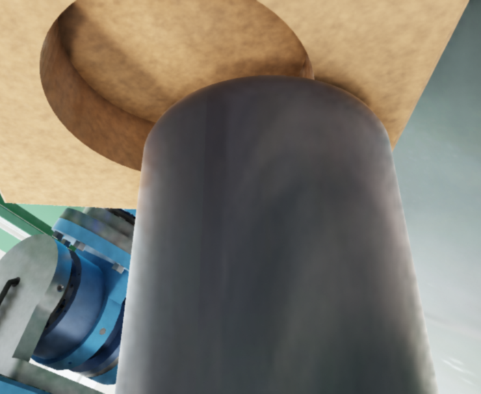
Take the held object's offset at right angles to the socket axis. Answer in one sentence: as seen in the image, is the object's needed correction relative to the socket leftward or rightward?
Its needed correction is leftward.
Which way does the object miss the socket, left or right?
right
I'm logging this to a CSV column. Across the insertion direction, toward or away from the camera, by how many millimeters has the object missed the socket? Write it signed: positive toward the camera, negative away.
-15
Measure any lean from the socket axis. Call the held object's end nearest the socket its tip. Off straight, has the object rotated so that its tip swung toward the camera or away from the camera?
Toward the camera
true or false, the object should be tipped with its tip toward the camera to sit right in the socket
false
